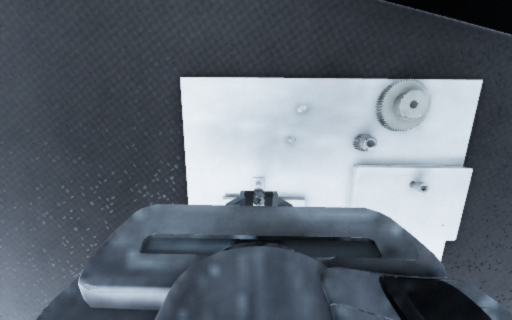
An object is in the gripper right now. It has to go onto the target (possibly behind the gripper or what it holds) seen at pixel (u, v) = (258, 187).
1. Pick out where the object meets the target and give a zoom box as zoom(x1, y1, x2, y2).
zoom(220, 140, 320, 240)
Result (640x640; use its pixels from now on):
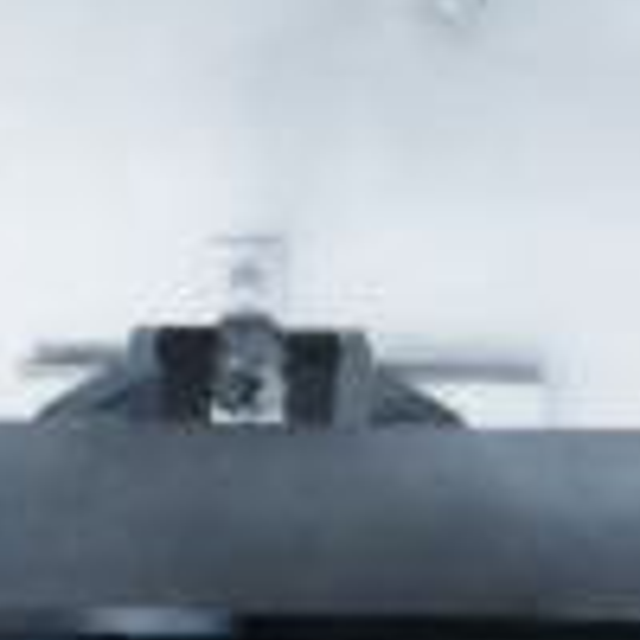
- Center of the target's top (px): (245, 305)
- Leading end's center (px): (248, 340)
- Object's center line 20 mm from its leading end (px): (248, 410)
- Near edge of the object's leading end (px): (246, 307)
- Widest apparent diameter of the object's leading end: 79 px
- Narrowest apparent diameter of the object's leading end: 64 px
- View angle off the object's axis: 36 deg
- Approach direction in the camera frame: [0.00, -0.18, 0.98]

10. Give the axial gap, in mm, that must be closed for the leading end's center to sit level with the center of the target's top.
Unclear from this far: about 0 to 24 mm. A closer look would settle it.
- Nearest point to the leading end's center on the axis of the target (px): (246, 339)
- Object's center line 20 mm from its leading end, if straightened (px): (250, 384)
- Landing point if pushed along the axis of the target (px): (247, 305)

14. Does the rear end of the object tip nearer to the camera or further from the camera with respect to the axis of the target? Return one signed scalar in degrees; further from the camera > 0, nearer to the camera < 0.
+15

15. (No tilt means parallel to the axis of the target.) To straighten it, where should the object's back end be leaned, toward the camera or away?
It should be leaned toward the camera.
